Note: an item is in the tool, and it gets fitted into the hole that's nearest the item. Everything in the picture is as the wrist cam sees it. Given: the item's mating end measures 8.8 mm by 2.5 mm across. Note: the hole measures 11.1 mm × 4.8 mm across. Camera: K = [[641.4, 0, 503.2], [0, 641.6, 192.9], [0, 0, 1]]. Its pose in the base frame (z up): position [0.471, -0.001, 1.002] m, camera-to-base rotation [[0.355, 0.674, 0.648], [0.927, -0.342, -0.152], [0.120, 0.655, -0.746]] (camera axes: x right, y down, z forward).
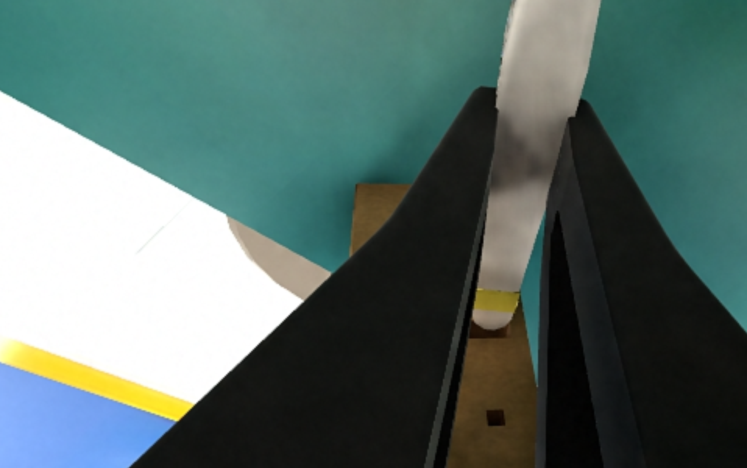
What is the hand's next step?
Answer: Swing the item's tail end 15 degrees further from the camera, pivoting on its leading end. Roll it 9 degrees anticlockwise, as seen from its tail end. Move the item 0.8 mm to the left. Then push it straight in.
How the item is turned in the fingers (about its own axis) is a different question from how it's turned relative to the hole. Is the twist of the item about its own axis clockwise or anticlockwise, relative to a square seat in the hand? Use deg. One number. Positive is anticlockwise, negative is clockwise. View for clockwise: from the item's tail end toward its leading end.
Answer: 1
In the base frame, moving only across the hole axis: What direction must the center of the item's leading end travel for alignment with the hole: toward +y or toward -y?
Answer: -y
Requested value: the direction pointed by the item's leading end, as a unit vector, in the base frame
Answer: [0.88, -0.40, -0.26]
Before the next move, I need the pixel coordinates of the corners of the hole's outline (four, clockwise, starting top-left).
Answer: [459, 320], [509, 319], [512, 337], [460, 338]
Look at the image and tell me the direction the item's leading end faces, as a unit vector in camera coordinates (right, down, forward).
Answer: [-0.09, 0.56, 0.82]
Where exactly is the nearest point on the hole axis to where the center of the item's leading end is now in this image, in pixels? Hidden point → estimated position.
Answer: [486, 324]
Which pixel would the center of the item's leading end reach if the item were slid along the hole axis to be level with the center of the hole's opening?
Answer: [489, 329]
